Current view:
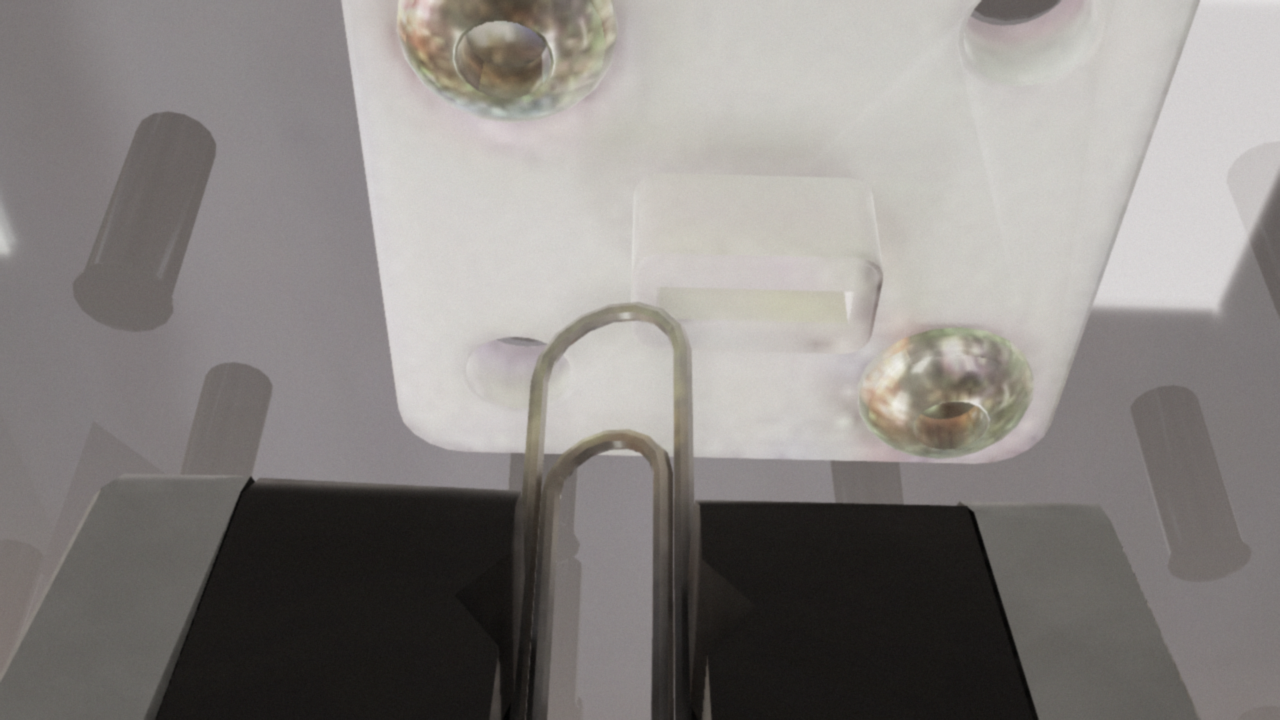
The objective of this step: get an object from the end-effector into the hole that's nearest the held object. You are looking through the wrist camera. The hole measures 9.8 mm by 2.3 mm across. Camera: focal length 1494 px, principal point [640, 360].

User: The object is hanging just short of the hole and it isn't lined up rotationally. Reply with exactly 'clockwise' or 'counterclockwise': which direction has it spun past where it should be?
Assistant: counterclockwise
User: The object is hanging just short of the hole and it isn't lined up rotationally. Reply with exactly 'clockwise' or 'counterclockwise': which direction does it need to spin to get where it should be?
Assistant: clockwise
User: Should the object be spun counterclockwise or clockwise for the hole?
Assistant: Clockwise
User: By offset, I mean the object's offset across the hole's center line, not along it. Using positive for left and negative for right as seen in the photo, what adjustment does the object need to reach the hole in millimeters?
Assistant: -6.9 mm
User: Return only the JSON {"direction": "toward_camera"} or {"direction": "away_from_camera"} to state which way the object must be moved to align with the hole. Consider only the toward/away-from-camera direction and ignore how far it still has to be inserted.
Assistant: {"direction": "away_from_camera"}
